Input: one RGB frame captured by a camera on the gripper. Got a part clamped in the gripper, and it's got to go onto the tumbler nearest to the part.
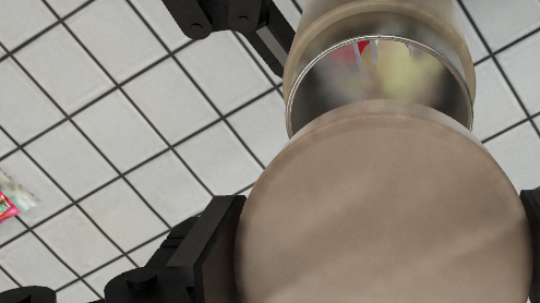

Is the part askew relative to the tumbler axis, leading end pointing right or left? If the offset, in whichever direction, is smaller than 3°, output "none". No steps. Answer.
none
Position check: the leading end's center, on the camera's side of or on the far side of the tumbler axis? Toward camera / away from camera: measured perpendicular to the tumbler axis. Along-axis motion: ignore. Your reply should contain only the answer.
Far side
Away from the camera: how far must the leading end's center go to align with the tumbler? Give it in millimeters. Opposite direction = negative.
-7.5
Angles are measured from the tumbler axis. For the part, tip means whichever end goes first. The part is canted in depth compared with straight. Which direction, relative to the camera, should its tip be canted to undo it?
Toward the camera
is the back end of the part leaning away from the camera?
no
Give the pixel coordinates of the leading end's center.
(384, 226)
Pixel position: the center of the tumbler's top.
(379, 121)
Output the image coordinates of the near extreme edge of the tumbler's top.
(378, 32)
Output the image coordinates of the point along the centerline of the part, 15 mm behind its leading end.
(383, 246)
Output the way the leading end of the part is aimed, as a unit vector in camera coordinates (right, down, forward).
[0.01, -0.07, 1.00]
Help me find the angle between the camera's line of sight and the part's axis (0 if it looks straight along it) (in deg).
18
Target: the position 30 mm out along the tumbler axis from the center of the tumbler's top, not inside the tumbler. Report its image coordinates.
(379, 178)
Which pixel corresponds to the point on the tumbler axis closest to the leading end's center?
(379, 201)
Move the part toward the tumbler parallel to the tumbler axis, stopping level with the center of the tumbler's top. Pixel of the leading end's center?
(383, 143)
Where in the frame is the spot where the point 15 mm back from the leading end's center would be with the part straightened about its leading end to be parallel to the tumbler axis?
(384, 267)
